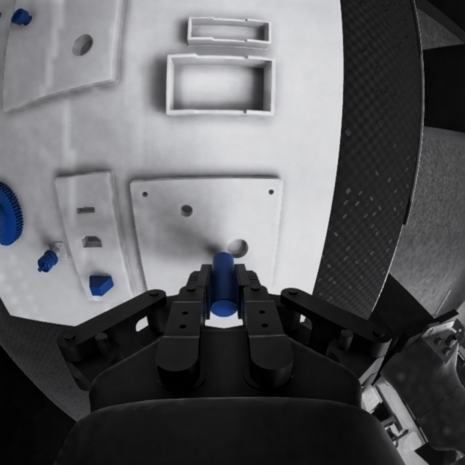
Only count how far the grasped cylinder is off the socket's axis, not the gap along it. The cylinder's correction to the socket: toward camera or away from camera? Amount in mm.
Toward camera, 2.3 mm.

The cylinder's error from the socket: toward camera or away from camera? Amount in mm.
Away from camera, 2.3 mm.

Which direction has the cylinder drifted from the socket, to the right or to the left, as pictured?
It has drifted to the left.

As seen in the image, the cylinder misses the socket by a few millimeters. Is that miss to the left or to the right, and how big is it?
To the left, 12.5 mm

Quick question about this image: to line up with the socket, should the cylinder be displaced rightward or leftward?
It should be displaced rightward.

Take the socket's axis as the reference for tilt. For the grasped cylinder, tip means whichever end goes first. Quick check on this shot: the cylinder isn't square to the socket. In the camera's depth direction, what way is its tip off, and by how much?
Toward the camera, 3°

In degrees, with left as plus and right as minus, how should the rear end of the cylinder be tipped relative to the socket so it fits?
-5°

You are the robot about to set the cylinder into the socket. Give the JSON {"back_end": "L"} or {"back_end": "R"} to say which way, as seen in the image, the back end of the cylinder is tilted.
{"back_end": "L"}
